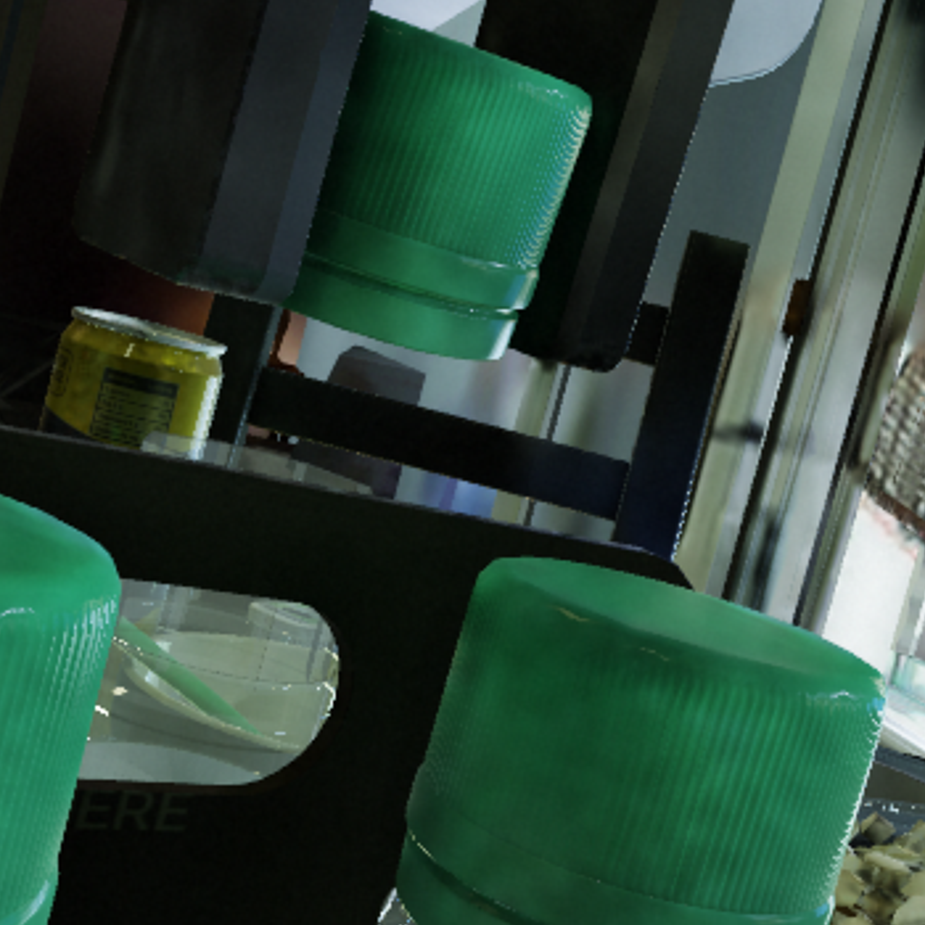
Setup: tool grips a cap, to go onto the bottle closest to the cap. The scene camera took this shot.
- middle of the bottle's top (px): (261, 464)
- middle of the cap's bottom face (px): (346, 300)
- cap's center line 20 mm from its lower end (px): (432, 44)
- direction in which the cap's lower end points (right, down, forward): [-0.33, 0.92, 0.22]
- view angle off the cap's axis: 81°
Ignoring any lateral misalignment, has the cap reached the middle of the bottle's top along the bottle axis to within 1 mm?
no
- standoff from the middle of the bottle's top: 15.5 mm
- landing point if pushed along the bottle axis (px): (295, 496)
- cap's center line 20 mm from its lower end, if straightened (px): (415, 42)
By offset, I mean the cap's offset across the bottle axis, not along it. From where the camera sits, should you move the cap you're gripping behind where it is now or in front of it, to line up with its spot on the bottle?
Behind
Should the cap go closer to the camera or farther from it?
Farther
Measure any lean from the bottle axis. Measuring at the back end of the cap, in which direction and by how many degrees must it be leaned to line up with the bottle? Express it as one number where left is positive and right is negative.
+3°
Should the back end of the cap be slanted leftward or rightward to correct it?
It should be slanted leftward.
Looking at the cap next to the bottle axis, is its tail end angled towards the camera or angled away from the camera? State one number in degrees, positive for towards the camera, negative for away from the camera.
9
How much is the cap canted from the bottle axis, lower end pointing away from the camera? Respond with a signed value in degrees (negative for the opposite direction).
9
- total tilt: 9°
